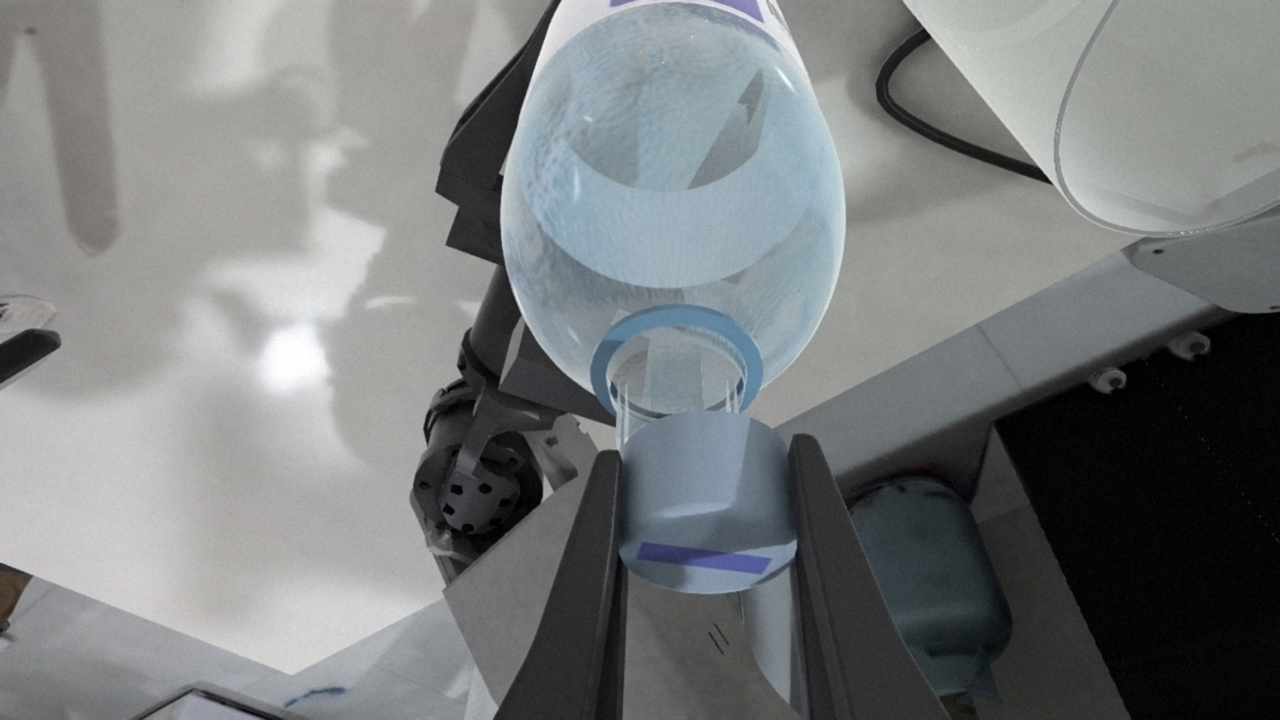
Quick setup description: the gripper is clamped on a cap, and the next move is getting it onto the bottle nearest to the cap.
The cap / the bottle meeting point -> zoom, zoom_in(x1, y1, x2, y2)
zoom_in(540, 300, 850, 610)
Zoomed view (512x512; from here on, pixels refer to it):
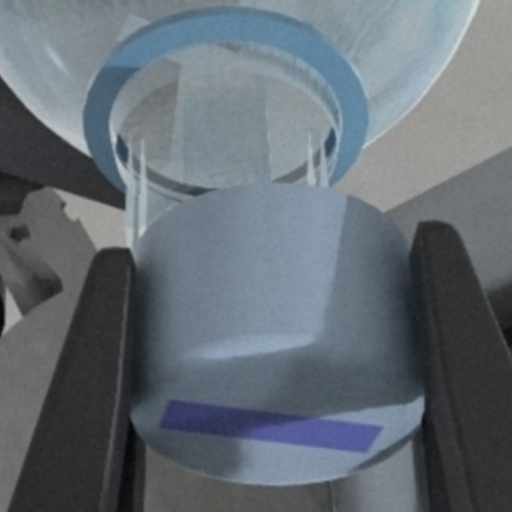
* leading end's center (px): (270, 269)
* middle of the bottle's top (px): (229, 252)
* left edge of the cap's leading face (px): (132, 272)
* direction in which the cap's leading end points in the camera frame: [0.03, -0.73, 0.68]
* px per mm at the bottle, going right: 9.6
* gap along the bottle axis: 2.0 mm
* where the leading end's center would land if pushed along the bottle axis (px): (269, 254)
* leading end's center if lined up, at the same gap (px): (229, 266)
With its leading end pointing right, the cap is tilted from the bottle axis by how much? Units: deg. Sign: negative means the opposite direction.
1
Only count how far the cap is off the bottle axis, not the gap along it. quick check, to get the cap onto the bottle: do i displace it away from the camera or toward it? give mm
toward the camera, 0.7 mm
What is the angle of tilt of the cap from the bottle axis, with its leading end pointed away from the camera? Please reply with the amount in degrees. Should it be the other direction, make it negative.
-5
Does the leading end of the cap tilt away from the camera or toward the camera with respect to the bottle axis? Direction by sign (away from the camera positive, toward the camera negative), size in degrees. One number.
-5
